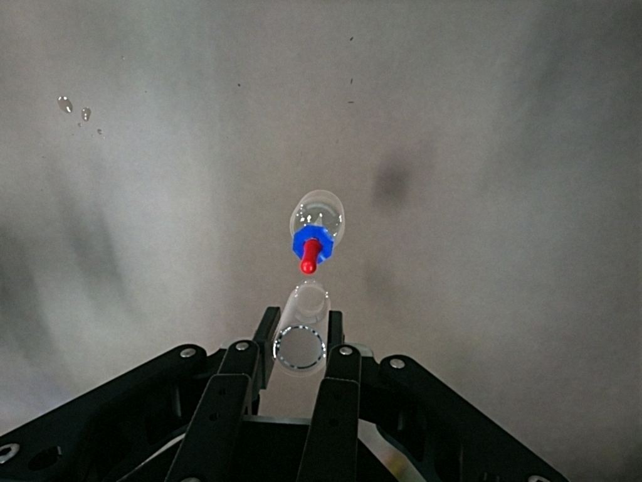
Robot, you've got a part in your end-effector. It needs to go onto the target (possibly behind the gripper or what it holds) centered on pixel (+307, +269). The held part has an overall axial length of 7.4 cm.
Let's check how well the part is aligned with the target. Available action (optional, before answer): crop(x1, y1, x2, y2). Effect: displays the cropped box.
crop(280, 230, 390, 340)
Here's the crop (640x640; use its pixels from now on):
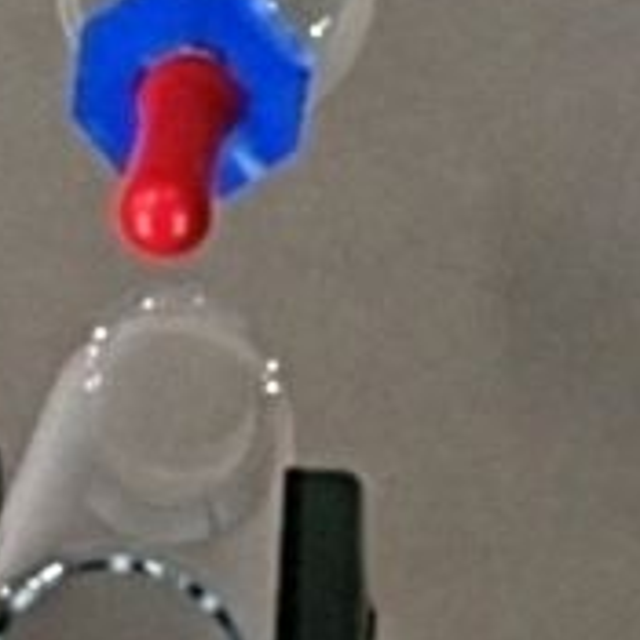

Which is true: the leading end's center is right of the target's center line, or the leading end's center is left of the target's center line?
right

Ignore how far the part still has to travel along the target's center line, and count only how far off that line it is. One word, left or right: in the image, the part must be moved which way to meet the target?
left

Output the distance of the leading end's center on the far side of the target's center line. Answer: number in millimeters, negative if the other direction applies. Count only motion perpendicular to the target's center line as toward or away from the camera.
3.6

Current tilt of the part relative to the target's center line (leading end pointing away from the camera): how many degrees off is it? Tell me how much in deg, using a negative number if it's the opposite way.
13

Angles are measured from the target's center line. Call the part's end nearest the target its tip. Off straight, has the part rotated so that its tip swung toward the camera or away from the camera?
Away from the camera
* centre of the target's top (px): (160, 231)
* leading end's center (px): (180, 374)
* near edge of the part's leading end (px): (200, 282)
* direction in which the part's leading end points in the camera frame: [0.04, -0.17, 0.98]

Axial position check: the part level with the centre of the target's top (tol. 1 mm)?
no
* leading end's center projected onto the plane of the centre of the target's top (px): (201, 264)
